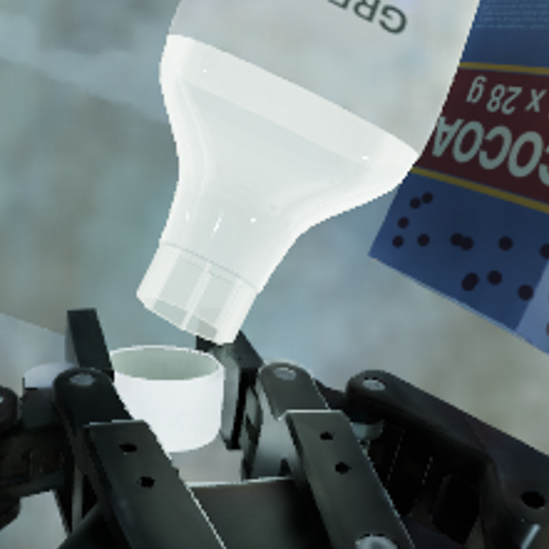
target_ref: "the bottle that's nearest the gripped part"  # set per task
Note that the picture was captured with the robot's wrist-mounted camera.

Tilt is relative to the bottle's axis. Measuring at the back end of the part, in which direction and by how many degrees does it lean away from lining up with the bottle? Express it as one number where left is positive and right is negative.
-23.9°
